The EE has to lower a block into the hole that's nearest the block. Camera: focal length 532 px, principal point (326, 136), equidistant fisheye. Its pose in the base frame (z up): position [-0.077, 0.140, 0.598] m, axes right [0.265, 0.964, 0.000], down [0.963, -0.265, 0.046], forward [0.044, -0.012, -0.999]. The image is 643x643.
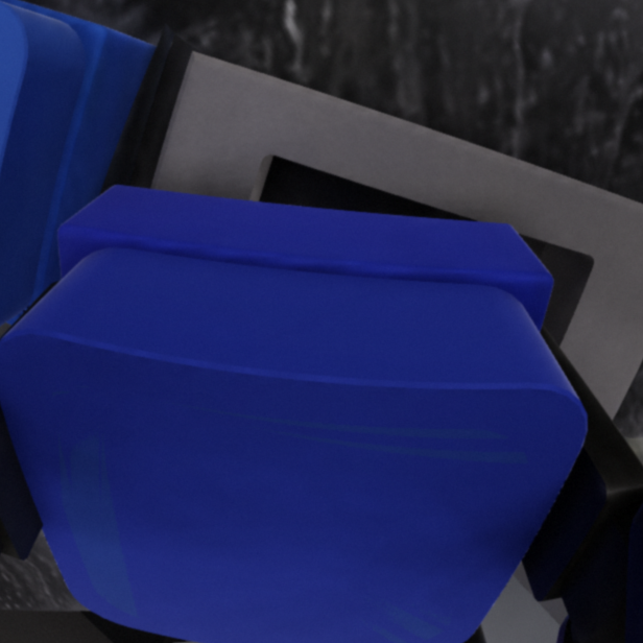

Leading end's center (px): (295, 377)
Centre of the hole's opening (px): (381, 372)
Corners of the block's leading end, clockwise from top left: (109, 182), (515, 223), (438, 498), (135, 466)
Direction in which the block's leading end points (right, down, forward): [0.02, -0.20, 0.98]
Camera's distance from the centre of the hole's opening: 10.2 cm
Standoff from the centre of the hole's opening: 0.007 m
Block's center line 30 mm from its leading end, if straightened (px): (282, 487)
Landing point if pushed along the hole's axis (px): (297, 360)
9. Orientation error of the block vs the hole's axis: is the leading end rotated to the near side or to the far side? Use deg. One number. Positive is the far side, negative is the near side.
-9
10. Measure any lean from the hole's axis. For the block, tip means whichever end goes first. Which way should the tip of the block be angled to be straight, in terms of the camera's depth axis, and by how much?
Away from the camera, 9°
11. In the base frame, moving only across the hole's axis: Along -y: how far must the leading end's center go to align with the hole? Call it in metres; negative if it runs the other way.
-0.014
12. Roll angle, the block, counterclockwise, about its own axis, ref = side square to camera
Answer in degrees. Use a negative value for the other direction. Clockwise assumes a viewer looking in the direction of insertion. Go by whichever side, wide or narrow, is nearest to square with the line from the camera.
2
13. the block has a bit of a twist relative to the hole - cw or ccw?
ccw
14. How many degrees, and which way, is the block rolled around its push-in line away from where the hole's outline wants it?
13° counterclockwise.
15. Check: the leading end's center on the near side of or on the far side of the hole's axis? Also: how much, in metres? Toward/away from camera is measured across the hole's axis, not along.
Near side, 0.004 m
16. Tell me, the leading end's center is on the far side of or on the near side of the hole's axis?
Near side
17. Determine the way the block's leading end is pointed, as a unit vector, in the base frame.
[-0.15, 0.06, -0.99]
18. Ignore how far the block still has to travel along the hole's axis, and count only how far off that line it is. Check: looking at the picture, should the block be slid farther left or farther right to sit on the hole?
Farther right
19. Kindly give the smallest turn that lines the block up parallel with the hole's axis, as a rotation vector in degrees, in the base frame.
[-4, -8, 0]
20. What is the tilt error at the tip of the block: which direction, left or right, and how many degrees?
Right, 2°
